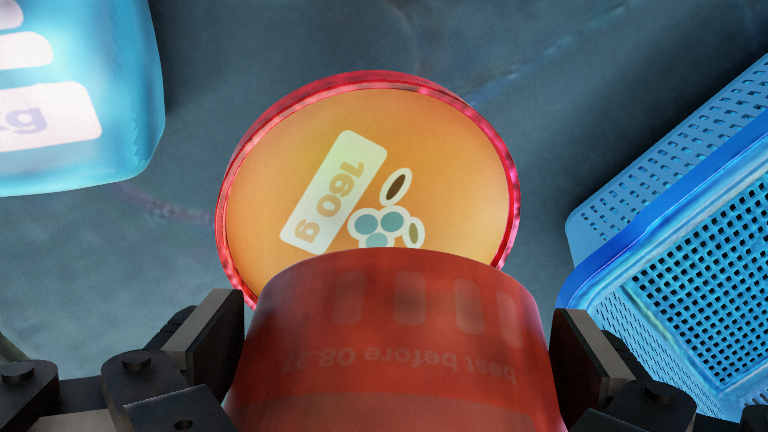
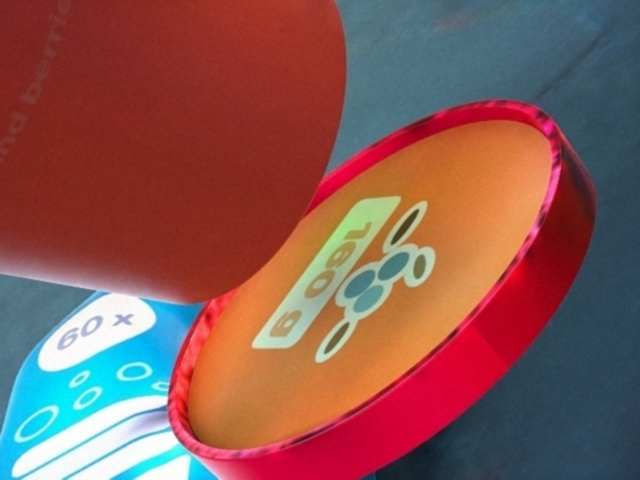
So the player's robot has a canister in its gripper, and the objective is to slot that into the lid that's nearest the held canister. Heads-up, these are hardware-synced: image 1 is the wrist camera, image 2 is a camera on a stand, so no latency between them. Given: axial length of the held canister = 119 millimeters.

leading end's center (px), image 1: (397, 316)
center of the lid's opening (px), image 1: (374, 231)
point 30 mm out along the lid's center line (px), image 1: (388, 278)
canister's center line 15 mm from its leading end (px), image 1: (395, 363)
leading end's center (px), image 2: (228, 128)
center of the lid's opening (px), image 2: (357, 271)
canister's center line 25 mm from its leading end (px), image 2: (140, 95)
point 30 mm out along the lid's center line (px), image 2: (279, 182)
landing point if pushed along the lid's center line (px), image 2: (355, 274)
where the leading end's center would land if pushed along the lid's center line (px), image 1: (373, 233)
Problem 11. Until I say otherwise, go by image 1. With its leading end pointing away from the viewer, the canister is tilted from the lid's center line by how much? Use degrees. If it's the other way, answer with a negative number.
-23
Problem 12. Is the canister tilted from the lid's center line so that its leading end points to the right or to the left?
right
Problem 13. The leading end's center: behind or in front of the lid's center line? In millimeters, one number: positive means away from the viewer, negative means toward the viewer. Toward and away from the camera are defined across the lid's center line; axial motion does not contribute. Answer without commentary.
0.6
